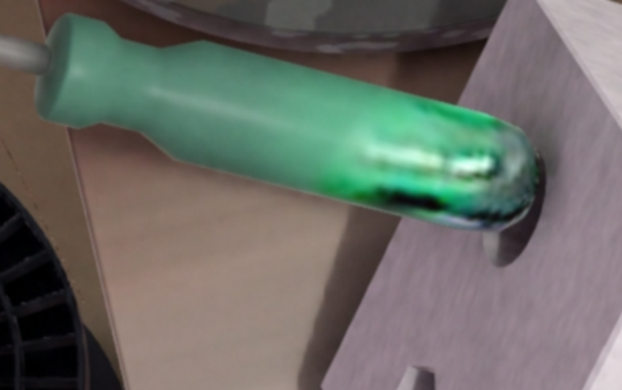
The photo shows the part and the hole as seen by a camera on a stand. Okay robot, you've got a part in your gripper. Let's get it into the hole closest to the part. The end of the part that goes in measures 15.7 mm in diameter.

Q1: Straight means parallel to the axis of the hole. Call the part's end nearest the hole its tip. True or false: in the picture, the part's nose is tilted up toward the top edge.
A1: True
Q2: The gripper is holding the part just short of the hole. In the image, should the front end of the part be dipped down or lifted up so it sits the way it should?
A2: down
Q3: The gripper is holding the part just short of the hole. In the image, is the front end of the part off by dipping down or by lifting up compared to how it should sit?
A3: up
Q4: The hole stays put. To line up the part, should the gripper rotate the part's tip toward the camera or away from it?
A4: Rotate the tip 3.8° away from the camera.
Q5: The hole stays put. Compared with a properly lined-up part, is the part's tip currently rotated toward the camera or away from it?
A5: The tip is rotated 3.8° toward the camera.
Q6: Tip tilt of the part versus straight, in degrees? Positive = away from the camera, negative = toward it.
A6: -3.8°
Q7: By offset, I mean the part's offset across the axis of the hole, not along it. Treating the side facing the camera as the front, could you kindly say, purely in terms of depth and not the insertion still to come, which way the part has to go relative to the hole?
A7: Toward the back
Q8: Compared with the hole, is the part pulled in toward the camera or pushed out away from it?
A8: Pulled in
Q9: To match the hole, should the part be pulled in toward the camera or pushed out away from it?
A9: Pushed out
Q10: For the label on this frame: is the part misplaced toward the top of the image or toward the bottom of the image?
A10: Top
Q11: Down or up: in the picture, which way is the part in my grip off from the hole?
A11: up
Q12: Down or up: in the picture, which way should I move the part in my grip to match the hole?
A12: down
